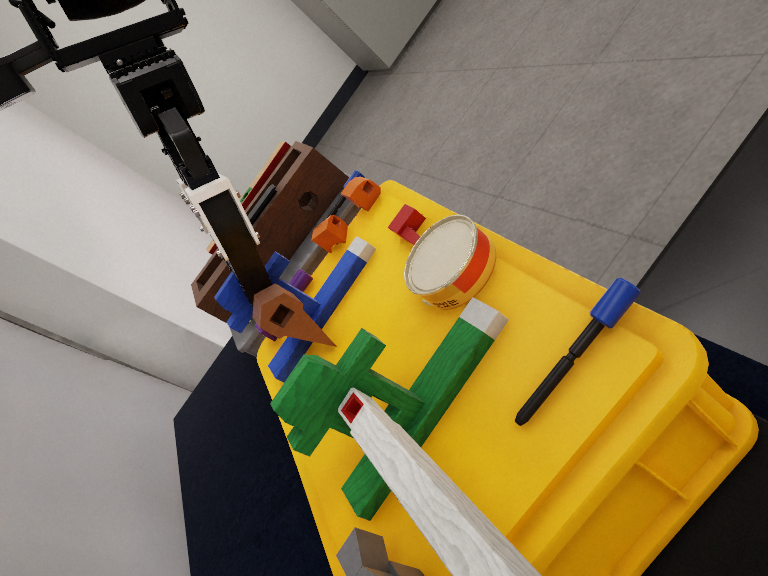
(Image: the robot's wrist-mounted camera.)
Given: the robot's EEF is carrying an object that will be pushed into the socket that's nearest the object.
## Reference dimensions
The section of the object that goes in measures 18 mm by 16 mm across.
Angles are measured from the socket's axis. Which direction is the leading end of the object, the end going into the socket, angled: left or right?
right

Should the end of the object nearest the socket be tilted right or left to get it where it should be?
left

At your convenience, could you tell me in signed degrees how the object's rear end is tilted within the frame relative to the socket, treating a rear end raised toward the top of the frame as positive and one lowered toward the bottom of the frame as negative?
+7°

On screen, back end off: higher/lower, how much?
Higher, 7°
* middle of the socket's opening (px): (282, 316)
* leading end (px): (352, 401)
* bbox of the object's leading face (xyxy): [337, 386, 367, 416]
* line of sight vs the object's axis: 30 degrees
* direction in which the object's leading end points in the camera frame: [-0.37, -0.19, 0.91]
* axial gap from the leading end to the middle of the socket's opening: 167.0 mm
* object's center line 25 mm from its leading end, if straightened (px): (368, 421)
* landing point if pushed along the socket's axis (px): (282, 315)
